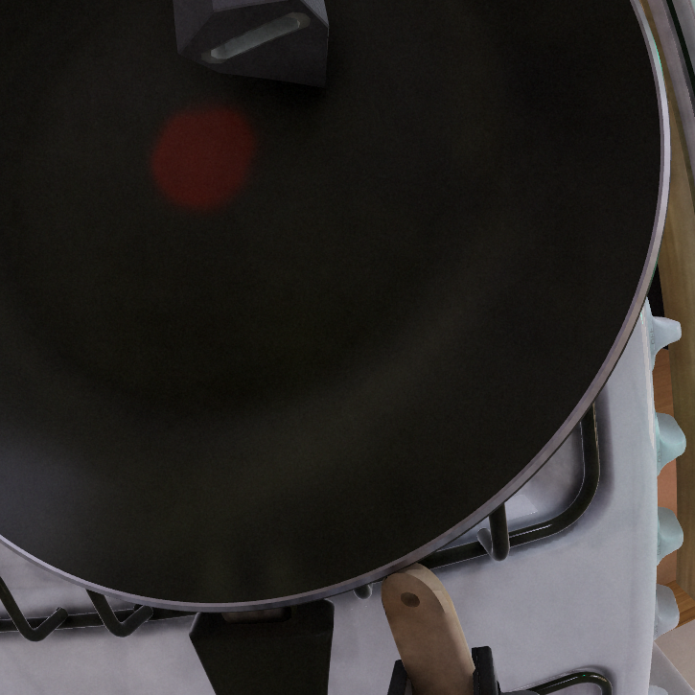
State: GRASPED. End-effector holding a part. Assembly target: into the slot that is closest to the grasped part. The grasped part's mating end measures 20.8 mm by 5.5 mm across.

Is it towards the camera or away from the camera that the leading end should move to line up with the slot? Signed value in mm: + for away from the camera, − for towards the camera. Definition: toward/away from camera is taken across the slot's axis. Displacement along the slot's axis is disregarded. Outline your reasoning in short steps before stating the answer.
Leading end at (404, 566), slot at (254, 38)
Gap along the axis ≈ 141.0 mm
Pushed straight in, it lands at (276, 44)
Its miss has a component of 11.0 px away from the camera
Scale that way ≈ 1.83 px/mm
Offset = 11.0 / 1.83 = 6.0 mm
Final answer: -6.0

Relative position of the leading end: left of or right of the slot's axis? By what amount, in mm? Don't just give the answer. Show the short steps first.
Leading end at (404, 566), slot at (254, 38)
Gap along the axis ≈ 141.0 mm
Pushed straight in, it lands at (276, 44)
Its miss has a component of 20.4 px right
Scale that way ≈ 4.2 px/mm
Offset = 20.4 / 4.2 = 4.9 mm
Final answer: 4.9 mm right

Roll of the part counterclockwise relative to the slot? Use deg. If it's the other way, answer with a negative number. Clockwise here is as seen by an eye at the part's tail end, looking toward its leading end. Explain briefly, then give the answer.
Across its leading end, its midline runs from (388, 566) to (420, 567)
Matched to the slot, that would run from (388, 568) to (421, 565)
So it's rolled about 10° counterclockwise
Final answer: 10
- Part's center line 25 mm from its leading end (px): (426, 630)
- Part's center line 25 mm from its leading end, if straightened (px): (425, 630)
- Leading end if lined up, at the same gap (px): (391, 583)
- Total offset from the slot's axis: 7.7 mm
